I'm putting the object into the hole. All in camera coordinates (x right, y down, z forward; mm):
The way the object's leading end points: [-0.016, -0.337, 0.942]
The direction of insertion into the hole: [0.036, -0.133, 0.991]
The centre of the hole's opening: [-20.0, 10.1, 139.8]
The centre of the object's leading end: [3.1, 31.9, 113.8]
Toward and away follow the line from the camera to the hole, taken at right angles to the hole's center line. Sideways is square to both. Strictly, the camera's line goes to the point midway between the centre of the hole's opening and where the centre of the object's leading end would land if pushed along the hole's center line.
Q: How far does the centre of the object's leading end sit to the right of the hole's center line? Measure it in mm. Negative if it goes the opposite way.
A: 28.7

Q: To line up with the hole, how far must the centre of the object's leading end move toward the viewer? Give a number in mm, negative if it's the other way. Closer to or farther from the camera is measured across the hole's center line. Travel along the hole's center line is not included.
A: 9.4

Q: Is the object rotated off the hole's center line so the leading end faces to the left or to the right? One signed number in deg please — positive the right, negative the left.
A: -7

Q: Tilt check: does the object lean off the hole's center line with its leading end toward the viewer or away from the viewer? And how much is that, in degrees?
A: toward, 10°
